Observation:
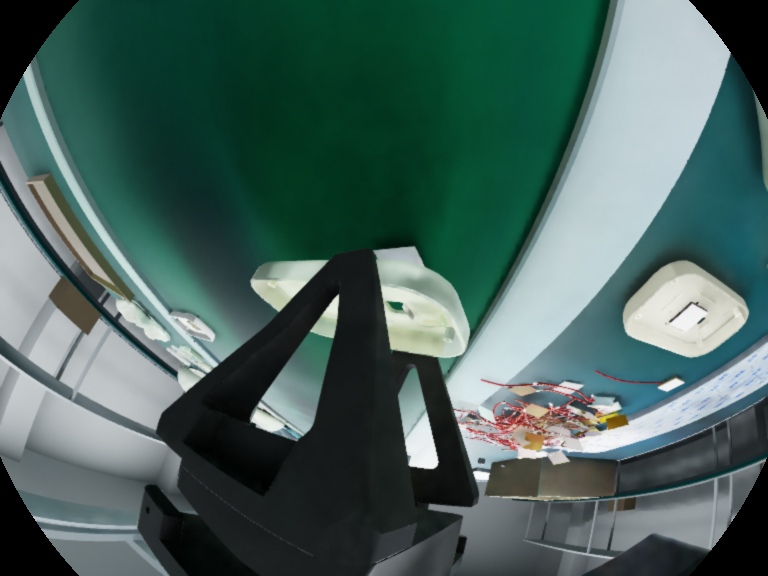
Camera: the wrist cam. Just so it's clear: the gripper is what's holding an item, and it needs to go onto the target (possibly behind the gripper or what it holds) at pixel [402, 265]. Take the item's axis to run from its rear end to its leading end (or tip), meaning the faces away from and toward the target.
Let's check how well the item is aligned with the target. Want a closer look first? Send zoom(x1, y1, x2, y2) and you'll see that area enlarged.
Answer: zoom(230, 140, 530, 440)
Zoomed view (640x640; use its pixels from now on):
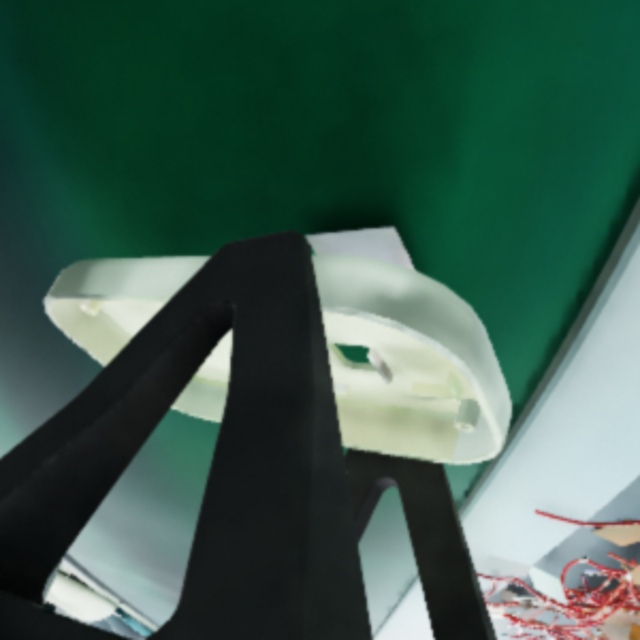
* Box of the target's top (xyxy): [304, 224, 427, 304]
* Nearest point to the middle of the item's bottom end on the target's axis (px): (333,365)
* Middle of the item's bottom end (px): (265,334)
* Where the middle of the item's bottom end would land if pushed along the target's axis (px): (308,238)
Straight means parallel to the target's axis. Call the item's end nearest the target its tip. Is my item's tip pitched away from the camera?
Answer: No.
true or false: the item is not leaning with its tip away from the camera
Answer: true
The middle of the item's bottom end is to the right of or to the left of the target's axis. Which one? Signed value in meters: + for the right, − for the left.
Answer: -0.0151
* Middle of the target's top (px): (367,267)
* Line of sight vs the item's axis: 67 degrees
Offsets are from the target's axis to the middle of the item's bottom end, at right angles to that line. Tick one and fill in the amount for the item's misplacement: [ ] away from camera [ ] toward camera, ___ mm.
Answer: Toward camera, 1.6 mm
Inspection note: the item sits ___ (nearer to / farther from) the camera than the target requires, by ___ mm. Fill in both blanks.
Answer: Nearer to, 1.6 mm
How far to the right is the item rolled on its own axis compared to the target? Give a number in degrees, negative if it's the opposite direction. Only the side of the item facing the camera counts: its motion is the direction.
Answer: 2
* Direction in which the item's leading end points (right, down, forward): [0.33, -0.83, 0.46]
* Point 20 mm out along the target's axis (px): (344,334)
